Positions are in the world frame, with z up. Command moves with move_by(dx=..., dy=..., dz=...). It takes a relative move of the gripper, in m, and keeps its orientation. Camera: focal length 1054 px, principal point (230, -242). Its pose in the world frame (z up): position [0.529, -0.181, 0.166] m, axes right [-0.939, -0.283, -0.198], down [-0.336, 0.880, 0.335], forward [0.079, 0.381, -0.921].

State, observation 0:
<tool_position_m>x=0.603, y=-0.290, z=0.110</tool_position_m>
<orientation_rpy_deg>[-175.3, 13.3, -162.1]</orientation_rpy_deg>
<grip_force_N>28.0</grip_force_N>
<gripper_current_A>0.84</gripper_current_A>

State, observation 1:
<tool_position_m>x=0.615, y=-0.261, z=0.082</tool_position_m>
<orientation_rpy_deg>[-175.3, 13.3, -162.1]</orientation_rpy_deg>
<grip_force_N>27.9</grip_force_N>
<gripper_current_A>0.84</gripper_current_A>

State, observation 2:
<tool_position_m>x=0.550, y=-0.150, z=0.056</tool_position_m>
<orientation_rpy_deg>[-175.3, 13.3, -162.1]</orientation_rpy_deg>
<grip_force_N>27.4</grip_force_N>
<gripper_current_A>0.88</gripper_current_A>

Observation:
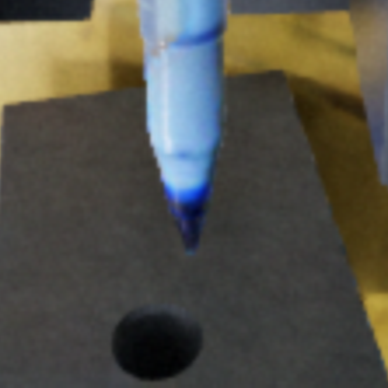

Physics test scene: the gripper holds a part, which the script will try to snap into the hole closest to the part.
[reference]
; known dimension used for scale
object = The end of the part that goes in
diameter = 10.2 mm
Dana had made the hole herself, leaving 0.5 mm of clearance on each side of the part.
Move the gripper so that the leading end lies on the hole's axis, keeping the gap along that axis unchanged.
move_by(dx=0.004, dy=0.001, dz=0.002)

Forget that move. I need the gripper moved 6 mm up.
move_by(dx=0.000, dy=0.000, dz=0.006)
